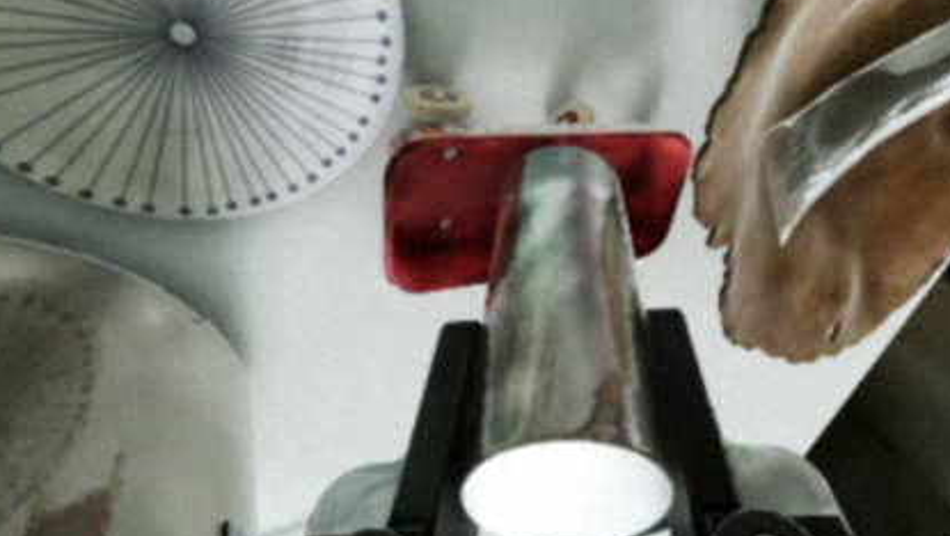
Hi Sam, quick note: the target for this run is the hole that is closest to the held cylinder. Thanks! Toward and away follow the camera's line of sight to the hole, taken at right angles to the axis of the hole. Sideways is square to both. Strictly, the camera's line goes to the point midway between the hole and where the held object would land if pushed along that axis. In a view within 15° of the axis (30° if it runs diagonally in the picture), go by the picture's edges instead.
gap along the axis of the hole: 0.011 m
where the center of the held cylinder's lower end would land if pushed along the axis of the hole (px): [543, 178]
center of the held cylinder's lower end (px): [561, 197]
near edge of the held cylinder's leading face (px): [528, 152]
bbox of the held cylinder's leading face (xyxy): [501, 144, 621, 244]
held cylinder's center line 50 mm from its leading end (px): [564, 341]
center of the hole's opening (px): [553, 211]
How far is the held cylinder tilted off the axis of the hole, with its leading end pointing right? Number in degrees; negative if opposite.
22
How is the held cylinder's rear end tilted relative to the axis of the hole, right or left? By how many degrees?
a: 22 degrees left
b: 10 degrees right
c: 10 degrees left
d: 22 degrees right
a
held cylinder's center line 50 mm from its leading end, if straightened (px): [672, 316]
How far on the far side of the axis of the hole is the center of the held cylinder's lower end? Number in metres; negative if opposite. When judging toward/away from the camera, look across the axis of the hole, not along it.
-0.012
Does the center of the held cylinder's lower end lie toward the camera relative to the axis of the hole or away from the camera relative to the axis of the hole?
toward
